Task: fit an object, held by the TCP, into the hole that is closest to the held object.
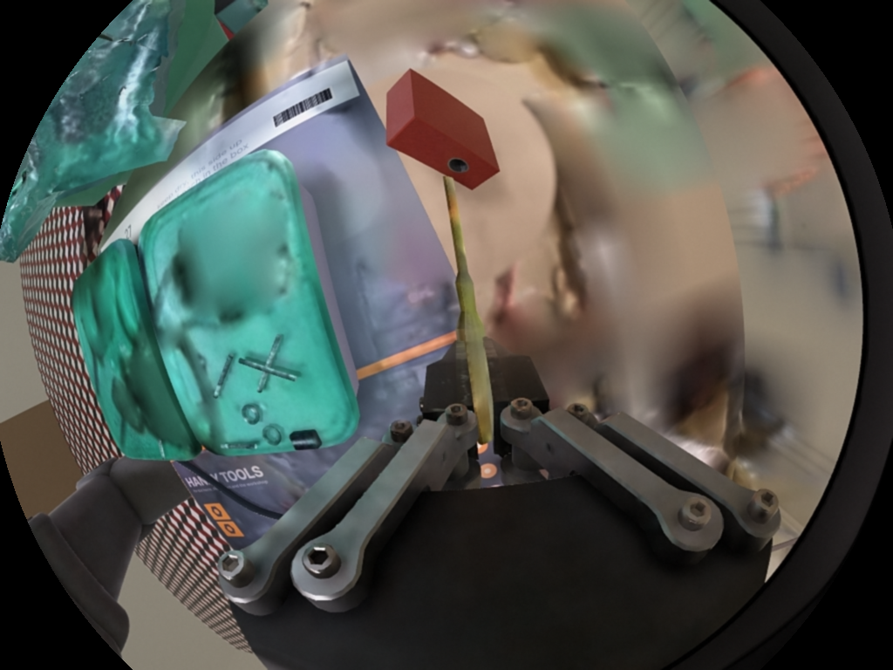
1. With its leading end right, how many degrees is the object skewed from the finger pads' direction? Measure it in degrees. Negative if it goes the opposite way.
-2
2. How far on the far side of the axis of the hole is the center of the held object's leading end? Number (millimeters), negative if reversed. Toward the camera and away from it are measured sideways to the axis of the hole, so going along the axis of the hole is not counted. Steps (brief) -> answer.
Leading end at x=447, y=177, hole at x=458, y=165
Gap along the axis ≈ 2.5 mm
Pushed straight in, it lands at x=447, y=173
Its miss has a component of 6.3 px away from the camera
Scale that way ≈ 1.44 px/mm
Offset = 6.3 / 1.44 = 4.4 mm
Answer: 4.4
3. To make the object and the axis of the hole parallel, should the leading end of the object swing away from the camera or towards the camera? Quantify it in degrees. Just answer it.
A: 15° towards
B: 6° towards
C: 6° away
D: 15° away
D
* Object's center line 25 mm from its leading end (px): x=455, y=226
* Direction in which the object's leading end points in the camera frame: [-0.13, -0.99, -0.01]
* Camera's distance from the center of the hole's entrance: 15.2 cm
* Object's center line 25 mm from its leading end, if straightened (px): x=454, y=219
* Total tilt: 15°
